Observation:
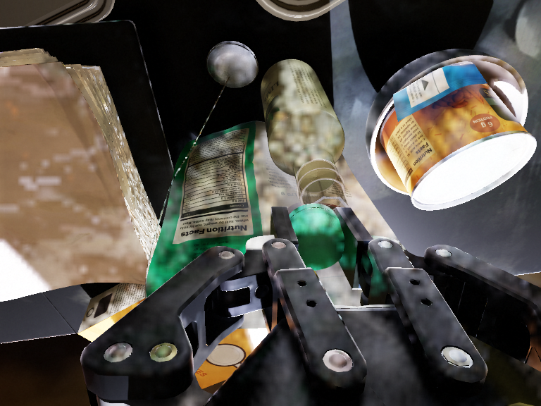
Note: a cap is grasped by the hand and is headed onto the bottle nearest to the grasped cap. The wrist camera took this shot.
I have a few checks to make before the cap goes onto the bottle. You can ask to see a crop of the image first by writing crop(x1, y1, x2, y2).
crop(260, 170, 390, 300)
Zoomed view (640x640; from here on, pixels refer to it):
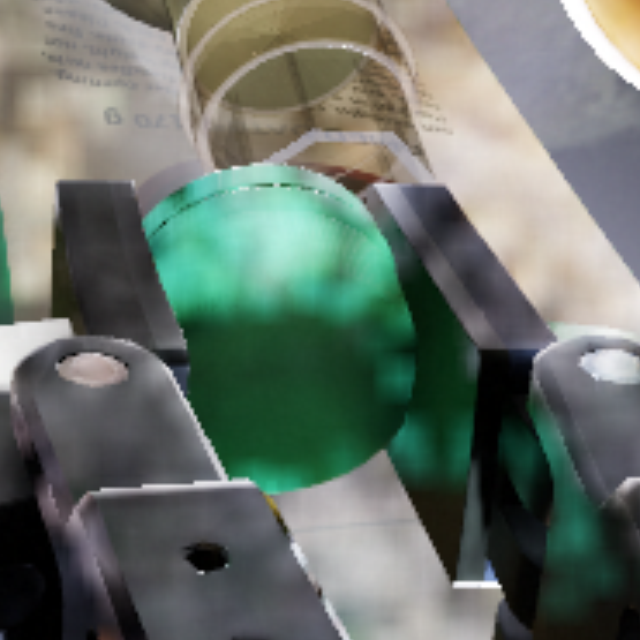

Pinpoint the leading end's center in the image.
(251, 272)

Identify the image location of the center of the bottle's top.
(332, 208)

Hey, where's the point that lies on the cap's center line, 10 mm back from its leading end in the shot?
(268, 339)

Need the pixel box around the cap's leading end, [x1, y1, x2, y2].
[120, 162, 381, 372]

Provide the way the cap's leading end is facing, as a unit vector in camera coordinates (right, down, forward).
[-0.06, -0.56, 0.83]

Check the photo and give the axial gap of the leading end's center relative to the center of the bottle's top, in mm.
9.5

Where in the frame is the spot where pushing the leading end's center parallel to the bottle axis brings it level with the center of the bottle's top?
(235, 207)

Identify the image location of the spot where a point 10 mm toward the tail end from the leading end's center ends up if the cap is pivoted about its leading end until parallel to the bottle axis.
(269, 346)

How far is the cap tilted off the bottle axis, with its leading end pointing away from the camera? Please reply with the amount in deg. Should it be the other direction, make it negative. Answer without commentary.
5

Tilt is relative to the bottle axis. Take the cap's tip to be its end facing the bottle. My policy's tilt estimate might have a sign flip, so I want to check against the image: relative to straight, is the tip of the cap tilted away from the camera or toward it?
The tip is tilted away from the camera.

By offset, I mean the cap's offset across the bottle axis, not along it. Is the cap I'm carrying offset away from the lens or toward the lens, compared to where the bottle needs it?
It's offset toward the lens.

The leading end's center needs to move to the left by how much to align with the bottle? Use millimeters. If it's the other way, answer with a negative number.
-9.2

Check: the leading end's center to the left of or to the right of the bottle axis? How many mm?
9.2 mm left
